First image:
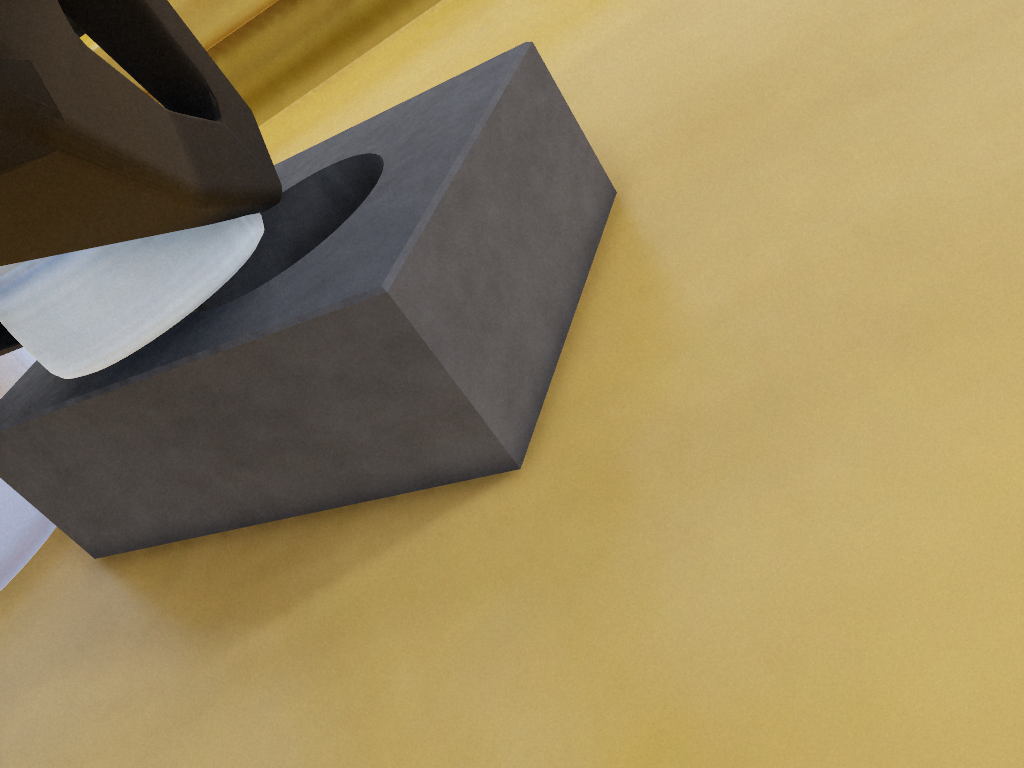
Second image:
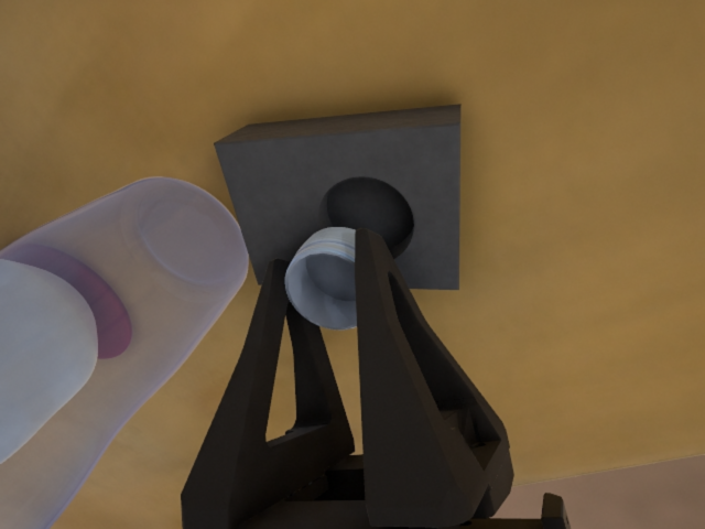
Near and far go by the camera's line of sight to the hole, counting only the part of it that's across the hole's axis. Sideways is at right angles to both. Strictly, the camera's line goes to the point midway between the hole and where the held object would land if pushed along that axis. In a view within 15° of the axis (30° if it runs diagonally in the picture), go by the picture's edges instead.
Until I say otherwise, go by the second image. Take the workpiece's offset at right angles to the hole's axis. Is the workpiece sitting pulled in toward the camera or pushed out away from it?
Pushed out away from the camera, 18 mm.
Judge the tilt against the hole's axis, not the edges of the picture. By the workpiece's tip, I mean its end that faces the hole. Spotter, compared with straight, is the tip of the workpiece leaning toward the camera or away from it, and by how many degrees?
Away from the camera, 2.4°
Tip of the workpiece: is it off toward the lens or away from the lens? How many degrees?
Away from the lens, 2.4°
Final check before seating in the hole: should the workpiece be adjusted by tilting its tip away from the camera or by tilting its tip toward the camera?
It should be adjusted by tilting its tip 2.4° toward the camera.
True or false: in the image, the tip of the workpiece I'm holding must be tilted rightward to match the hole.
False
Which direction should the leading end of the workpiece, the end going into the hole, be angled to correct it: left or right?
left
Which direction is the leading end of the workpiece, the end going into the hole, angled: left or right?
right
